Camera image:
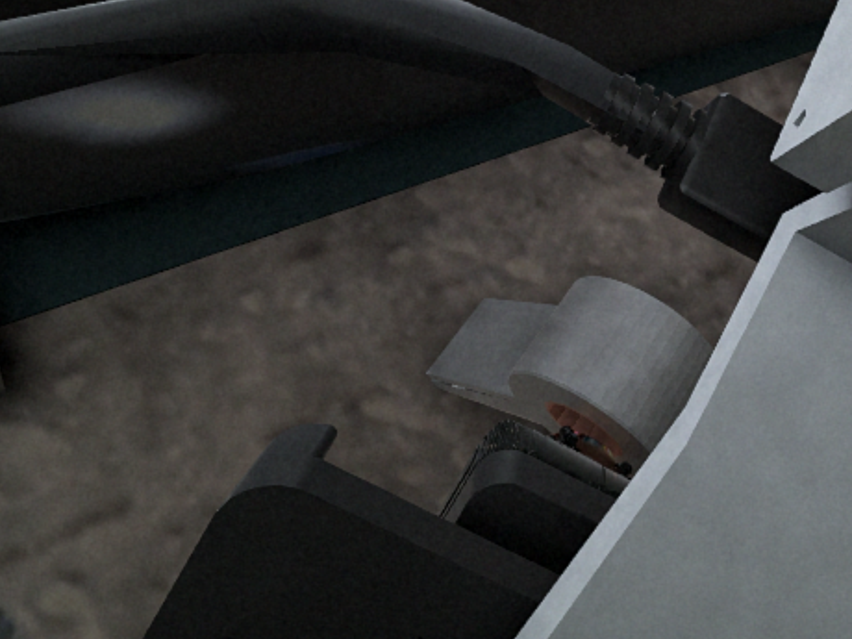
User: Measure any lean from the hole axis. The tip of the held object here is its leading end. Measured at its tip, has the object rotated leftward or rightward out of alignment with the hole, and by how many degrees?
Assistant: Leftward, 8°
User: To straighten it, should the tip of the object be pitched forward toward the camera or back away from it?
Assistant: The tip should be pitched back away from the camera.
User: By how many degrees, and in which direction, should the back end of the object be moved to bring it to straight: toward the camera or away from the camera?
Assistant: 3°, toward the camera
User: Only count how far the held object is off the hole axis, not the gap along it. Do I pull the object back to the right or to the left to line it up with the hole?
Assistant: left
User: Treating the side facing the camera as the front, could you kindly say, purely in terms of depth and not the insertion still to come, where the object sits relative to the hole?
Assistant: Behind it
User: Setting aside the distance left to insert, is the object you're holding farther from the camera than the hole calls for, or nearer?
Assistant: Farther
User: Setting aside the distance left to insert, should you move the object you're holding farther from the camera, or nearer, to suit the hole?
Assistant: Nearer
